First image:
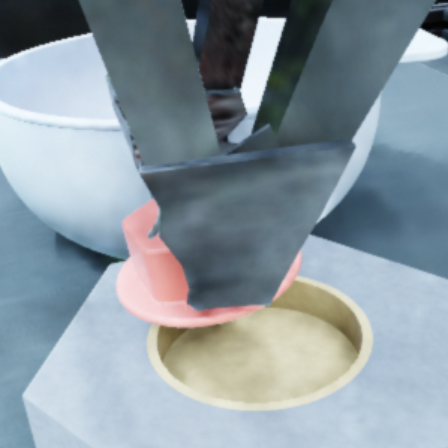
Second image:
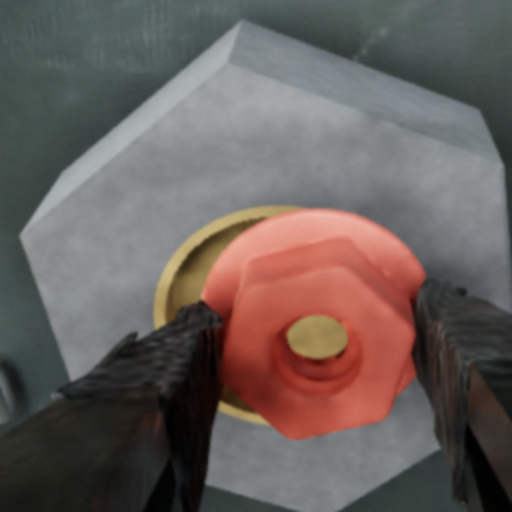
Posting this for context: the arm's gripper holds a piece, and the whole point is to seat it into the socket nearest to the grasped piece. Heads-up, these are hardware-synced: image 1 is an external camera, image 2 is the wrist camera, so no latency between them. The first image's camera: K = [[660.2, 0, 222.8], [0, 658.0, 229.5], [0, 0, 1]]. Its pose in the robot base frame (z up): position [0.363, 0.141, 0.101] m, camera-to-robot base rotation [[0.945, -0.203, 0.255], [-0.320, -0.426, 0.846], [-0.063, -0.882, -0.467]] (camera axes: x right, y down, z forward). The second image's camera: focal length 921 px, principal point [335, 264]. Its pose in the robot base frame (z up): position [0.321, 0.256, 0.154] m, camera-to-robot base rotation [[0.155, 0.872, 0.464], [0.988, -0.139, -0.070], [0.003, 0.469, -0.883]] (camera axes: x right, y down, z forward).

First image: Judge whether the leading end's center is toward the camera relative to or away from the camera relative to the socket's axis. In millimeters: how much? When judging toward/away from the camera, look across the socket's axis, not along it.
Away, 4.7 mm

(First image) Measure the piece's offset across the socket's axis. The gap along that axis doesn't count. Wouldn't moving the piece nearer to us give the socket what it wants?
Yes
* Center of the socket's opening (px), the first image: [258, 331]
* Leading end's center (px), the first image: [209, 271]
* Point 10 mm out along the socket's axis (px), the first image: [256, 286]
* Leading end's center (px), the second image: [317, 317]
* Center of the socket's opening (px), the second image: [282, 322]
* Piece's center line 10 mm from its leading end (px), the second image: [316, 347]
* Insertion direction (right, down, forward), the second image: [0.00, -0.47, 0.88]
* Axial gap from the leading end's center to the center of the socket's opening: 10.9 mm
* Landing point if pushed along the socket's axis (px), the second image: [318, 281]
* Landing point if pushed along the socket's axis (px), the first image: [213, 319]
